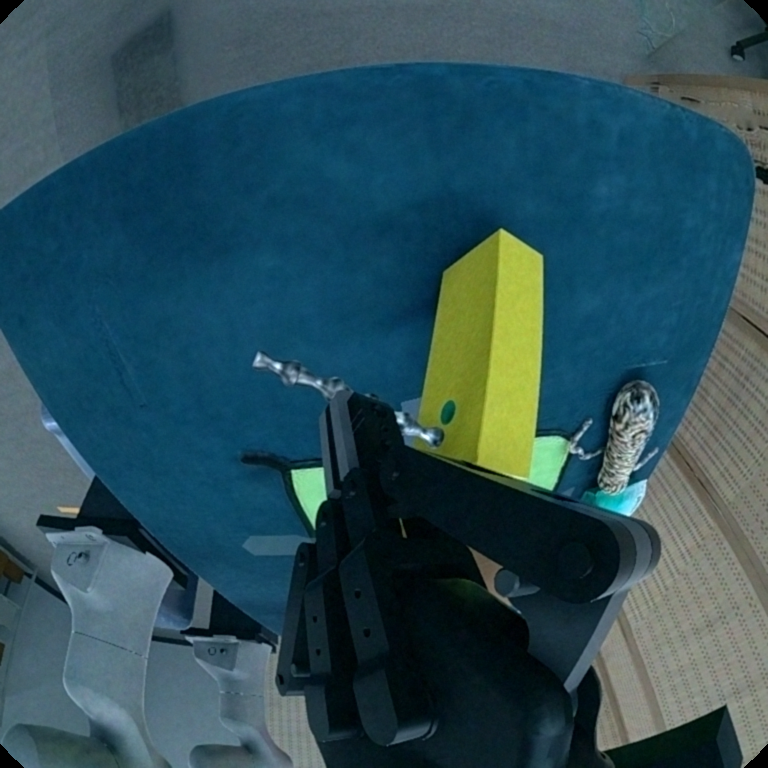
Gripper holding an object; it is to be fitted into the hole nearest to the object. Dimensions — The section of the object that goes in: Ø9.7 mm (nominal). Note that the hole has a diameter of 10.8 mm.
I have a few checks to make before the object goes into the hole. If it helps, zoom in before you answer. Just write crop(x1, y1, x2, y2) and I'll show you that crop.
crop(380, 380, 530, 530)
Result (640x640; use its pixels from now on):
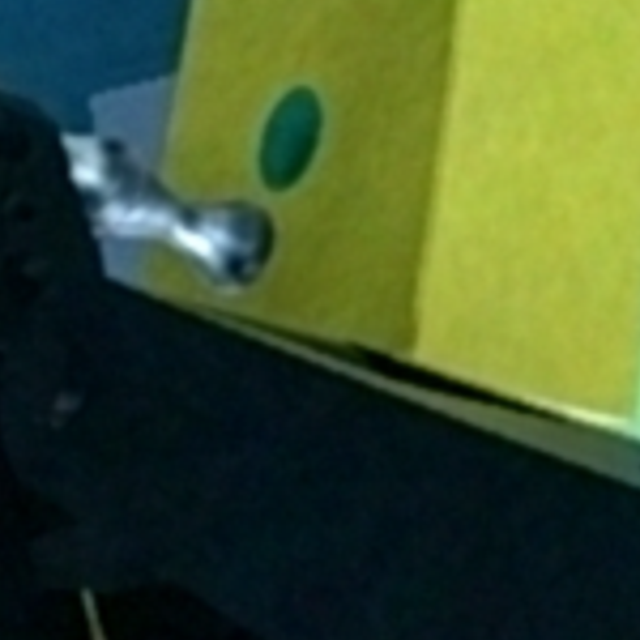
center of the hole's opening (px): (289, 139)
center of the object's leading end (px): (246, 250)
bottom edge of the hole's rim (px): (275, 186)
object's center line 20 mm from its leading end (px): (88, 183)
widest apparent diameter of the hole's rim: 98 px
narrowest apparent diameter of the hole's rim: 51 px
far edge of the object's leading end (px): (221, 240)
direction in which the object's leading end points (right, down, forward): [0.83, 0.39, 0.40]
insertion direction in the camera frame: [0.89, 0.29, 0.35]
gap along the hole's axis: 7.2 mm
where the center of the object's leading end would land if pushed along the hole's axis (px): (302, 265)
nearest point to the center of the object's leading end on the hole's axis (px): (235, 121)
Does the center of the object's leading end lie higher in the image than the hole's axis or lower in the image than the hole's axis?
lower
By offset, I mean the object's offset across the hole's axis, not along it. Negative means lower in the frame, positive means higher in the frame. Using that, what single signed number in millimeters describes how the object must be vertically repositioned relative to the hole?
+12.6 mm
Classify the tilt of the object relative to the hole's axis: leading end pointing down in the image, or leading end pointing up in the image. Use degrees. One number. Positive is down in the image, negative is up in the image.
6
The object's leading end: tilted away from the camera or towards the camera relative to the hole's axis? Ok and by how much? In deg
away, 4°
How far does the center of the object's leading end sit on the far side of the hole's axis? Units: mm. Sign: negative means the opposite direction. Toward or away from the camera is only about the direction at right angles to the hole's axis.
-10.0
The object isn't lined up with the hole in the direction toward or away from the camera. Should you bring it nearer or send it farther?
Farther
